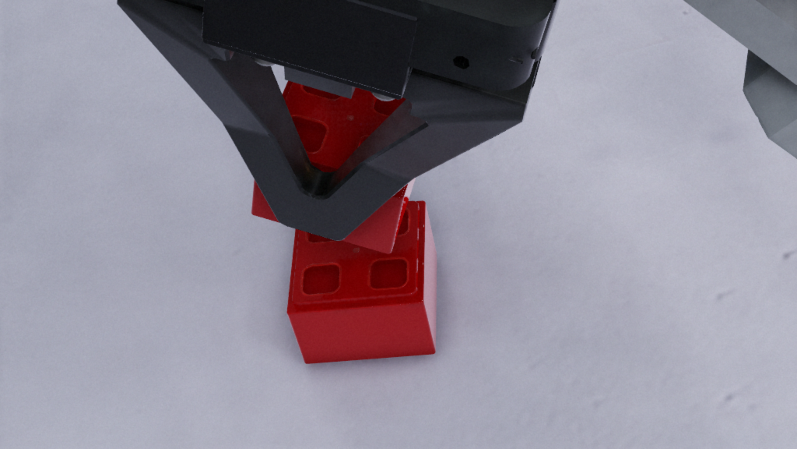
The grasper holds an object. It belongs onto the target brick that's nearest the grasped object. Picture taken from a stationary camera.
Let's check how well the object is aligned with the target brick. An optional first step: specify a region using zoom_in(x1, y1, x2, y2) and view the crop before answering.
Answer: zoom_in(190, 30, 530, 370)
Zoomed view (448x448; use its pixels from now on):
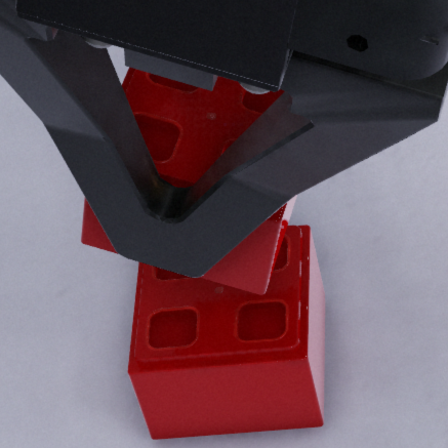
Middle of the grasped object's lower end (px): (197, 199)
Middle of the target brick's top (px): (218, 289)
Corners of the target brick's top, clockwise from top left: (144, 236), (301, 222), (298, 346), (132, 360)
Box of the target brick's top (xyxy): [132, 222, 301, 360]
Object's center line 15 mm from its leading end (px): (207, 140)
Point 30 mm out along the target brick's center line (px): (184, 168)
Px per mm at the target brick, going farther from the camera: 4.2
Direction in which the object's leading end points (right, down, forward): [-0.13, 0.61, 0.78]
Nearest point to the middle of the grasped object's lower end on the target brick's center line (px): (195, 208)
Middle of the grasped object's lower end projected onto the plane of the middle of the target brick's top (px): (220, 281)

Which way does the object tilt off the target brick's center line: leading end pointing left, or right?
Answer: Left

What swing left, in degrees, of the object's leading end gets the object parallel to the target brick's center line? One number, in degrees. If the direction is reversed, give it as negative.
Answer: -16

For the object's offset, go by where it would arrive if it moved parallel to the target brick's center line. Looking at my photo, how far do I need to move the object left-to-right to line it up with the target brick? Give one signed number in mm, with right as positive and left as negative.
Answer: -1 mm

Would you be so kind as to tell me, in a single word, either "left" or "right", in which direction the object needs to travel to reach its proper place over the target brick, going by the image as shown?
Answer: left

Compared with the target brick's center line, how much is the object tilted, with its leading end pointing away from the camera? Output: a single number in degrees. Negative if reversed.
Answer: 9

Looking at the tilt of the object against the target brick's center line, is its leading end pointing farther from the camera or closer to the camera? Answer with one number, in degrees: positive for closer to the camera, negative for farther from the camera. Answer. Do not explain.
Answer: -9

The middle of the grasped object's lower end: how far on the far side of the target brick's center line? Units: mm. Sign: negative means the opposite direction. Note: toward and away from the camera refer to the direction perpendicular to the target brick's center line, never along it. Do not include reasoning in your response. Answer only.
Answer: 2

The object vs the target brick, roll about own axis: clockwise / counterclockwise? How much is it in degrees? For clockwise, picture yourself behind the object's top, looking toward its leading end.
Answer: 13° clockwise

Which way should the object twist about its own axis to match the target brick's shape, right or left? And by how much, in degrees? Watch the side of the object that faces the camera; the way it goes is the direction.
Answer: 13° right

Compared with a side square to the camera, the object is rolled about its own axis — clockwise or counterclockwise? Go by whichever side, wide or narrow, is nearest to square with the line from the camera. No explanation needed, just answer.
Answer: Clockwise
